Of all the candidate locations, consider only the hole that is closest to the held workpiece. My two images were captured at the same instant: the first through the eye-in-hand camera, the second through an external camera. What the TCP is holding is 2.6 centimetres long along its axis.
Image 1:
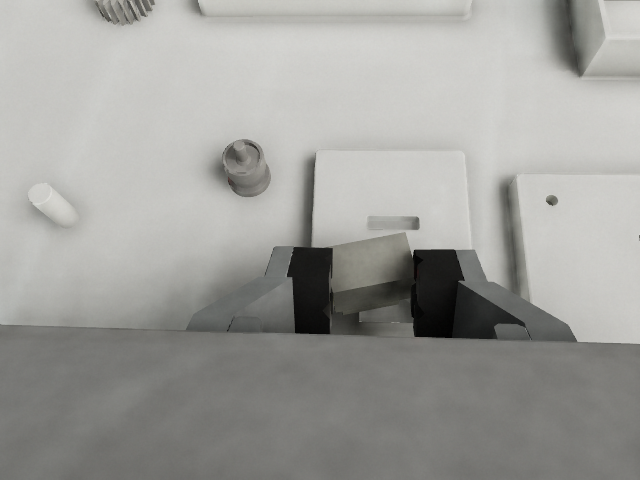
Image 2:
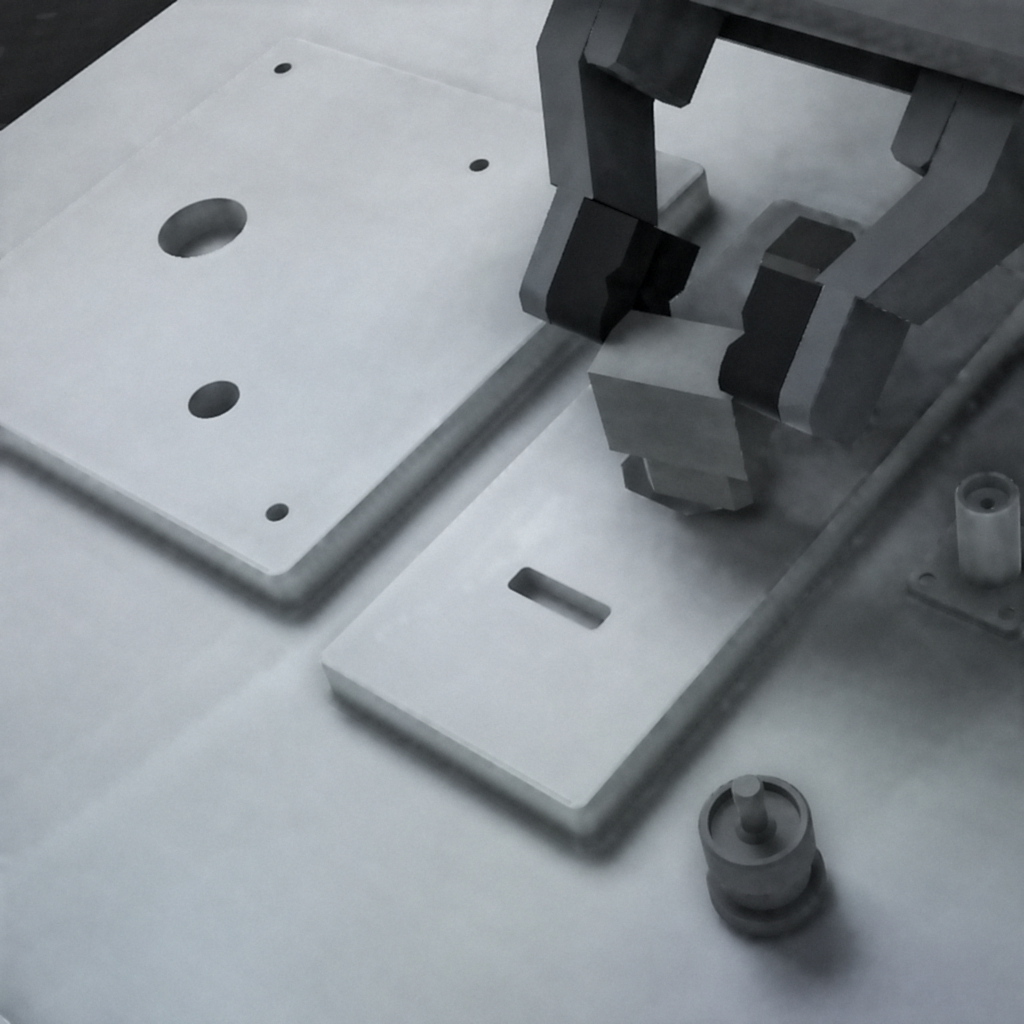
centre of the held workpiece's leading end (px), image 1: [367, 296]
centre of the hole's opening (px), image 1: [391, 305]
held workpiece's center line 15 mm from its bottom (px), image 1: [368, 278]
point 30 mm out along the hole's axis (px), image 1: [401, 273]
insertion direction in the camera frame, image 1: [0.04, 0.37, 0.93]
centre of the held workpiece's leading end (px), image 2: [705, 480]
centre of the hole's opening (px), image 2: [676, 479]
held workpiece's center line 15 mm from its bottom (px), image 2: [689, 410]
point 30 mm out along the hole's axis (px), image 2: [643, 327]
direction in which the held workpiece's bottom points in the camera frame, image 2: [0.23, 0.63, 0.74]
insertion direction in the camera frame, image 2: [0.21, 0.68, 0.70]
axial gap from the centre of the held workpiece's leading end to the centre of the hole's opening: 4.4 mm
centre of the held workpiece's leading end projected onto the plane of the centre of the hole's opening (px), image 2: [709, 501]
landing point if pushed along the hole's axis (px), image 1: [367, 300]
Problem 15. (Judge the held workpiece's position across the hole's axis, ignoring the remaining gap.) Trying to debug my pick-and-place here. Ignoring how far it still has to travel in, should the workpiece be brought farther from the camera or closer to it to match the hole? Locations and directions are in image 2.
Farther
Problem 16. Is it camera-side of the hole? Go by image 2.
Yes.
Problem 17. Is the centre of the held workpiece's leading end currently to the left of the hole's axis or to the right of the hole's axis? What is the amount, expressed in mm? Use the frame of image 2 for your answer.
right, 4.1 mm
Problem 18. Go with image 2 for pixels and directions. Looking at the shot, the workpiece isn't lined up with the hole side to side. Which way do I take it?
Left
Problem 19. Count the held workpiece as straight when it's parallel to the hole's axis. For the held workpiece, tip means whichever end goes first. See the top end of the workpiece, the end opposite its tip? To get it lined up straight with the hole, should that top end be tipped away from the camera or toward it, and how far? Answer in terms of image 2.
Away from the camera, 3 degrees.
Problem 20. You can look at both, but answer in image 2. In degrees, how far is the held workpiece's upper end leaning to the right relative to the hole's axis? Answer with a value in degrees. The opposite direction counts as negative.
-1
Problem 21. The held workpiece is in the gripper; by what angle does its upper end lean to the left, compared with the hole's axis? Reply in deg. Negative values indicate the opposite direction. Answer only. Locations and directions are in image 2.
+1
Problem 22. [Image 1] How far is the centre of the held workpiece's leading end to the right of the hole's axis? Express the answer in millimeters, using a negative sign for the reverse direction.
-7.2
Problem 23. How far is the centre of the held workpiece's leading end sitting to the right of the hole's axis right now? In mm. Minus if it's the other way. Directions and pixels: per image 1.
-7.2
